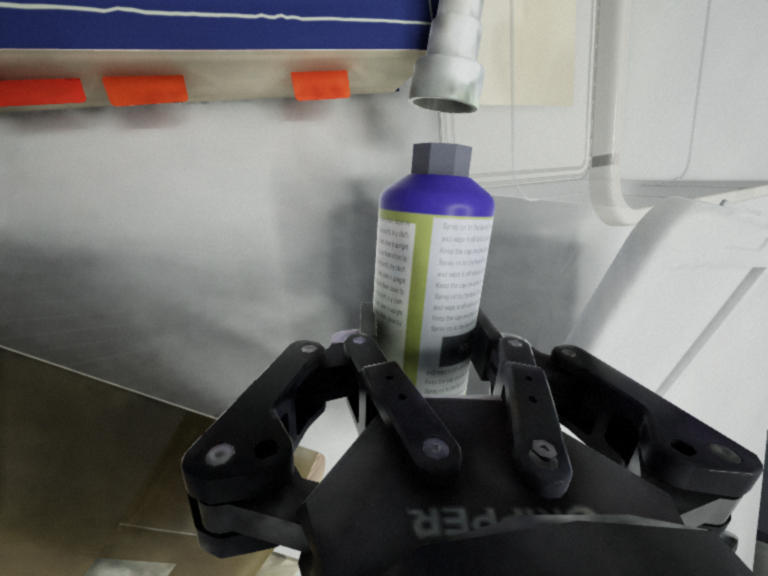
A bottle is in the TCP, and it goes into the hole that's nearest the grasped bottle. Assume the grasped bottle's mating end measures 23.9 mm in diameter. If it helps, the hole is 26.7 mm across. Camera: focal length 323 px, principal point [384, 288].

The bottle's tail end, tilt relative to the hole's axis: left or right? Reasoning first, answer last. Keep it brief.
Leading end at [441, 146]
50 mm back along its center line: [429, 262]
If it were straight, that would be at [421, 260]
The difference has a component of 8.7 px right
At about 2.13 px/mm, that's 8.7 / 2.13 = 4.1 mm
Its tail end leans asin(4.1 / 50) = 5° that way, so its leading end points left
Answer: Right
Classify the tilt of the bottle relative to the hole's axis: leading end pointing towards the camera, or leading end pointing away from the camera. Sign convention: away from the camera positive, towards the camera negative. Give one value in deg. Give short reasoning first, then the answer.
Leading end at [441, 146]
50 mm back along its center line: [429, 262]
If it were straight, that would be at [421, 260]
The difference has a component of 1.0 px towards the camera
At about 0.52 px/mm, that's 1.0 / 0.52 = 1.9 mm
Its tail end leans asin(1.9 / 50) = 2° that way, so its leading end points away from the camera
Answer: 2
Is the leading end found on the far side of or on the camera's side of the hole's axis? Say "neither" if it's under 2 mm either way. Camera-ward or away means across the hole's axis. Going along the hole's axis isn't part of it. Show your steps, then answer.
Leading end at [441, 146], hole at [442, 105]
Gap along the axis ≈ 17.8 mm
Pushed straight in, it lands at [450, 99]
Its miss has a component of 7.3 px towards the camera
Scale that way ≈ 0.52 px/mm
Offset = 7.3 / 0.52 = 14.0 mm
Answer: Camera's side
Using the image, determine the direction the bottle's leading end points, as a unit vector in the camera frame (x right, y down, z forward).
[0.06, -0.95, -0.30]
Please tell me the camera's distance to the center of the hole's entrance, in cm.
16.7 cm
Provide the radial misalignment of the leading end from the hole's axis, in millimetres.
14.4 mm
